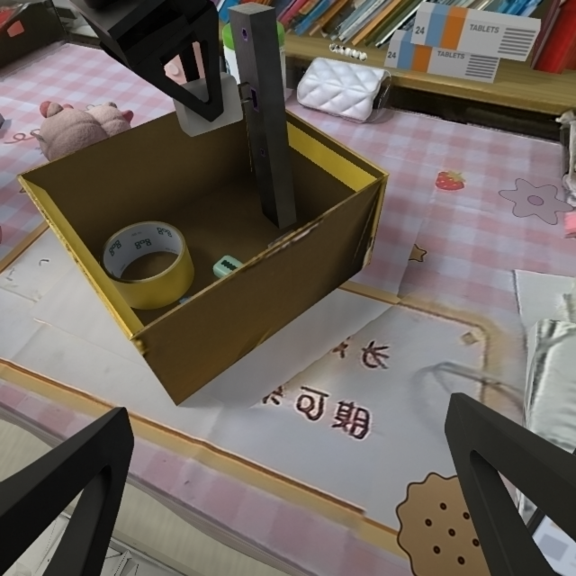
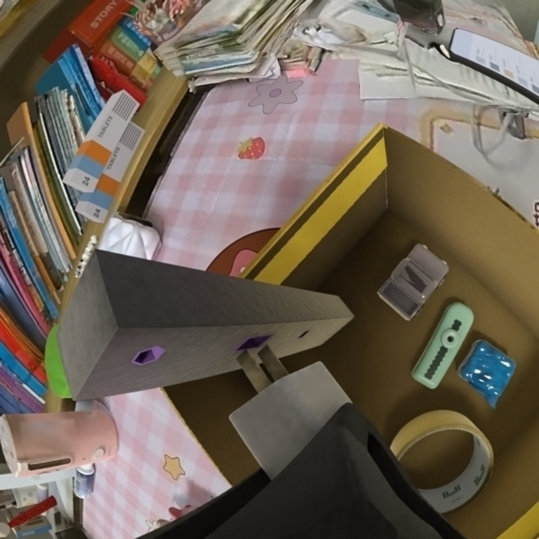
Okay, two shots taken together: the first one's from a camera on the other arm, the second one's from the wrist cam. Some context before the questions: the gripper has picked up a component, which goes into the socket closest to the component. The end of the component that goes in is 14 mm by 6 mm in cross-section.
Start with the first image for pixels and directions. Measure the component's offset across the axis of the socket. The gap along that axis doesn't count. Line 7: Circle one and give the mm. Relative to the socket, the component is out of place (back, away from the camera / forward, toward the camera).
Forward, toward the camera, 6.7 mm
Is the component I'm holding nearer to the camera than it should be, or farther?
It's nearer than it should be.
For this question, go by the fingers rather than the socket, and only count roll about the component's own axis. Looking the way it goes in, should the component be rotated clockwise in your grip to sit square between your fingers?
Yes
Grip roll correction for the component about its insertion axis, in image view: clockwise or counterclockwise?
clockwise
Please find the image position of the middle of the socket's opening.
(254,99)
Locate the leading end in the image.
(249,90)
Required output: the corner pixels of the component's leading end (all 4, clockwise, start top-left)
(246,81), (249,82), (252,100), (249,98)
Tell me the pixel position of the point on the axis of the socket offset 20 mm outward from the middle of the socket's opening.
(234,106)
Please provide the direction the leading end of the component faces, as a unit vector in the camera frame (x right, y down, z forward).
[0.84, -0.44, 0.33]
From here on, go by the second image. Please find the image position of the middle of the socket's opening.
(254,343)
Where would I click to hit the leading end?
(252,351)
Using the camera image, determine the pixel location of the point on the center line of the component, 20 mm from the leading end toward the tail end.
(284,397)
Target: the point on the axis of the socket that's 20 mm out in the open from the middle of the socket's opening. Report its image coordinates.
(282,384)
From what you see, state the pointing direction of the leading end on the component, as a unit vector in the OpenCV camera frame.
[-0.55, -0.71, 0.44]
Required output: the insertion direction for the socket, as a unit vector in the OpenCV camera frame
[-0.55, -0.72, 0.43]
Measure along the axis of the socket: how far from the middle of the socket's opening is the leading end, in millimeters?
5.0 mm
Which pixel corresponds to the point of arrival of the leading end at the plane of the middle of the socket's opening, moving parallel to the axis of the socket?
(245,339)
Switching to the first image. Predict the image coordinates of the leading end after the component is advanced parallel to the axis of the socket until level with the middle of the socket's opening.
(254,89)
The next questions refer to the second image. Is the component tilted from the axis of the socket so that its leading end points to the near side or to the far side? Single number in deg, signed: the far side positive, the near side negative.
1
